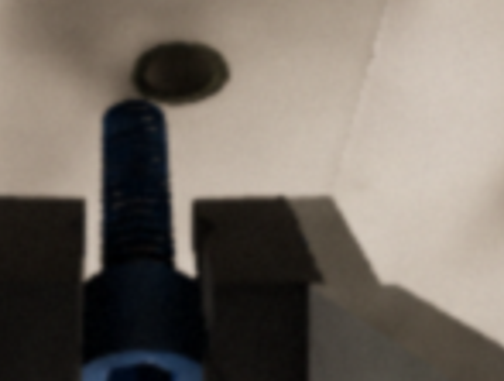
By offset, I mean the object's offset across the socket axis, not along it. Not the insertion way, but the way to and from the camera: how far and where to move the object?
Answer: 3.6 mm closer to the camera
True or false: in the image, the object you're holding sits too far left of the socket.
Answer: True
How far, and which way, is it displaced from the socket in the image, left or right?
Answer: 6.3 mm left
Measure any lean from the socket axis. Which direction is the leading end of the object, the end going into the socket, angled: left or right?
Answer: right
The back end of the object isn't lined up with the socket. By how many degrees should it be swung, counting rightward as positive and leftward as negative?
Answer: +2°
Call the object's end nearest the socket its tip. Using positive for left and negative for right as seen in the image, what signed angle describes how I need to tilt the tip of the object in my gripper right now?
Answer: 2°
